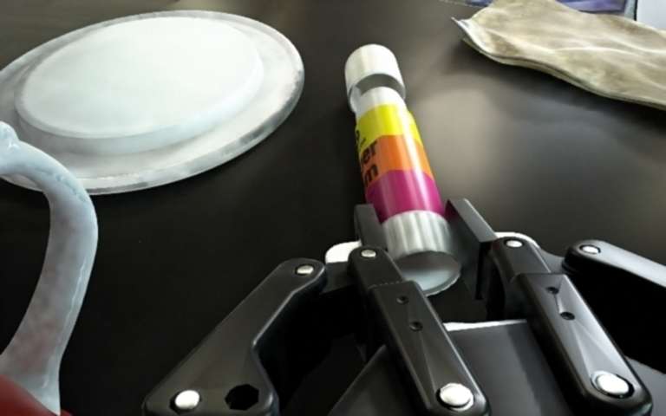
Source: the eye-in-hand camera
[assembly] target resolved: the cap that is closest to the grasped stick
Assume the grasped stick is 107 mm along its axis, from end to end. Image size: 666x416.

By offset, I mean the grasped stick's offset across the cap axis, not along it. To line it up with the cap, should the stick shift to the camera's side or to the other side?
the camera's side

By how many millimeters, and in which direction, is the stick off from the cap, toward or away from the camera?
2 mm away from the camera

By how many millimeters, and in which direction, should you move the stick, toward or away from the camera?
2 mm toward the camera
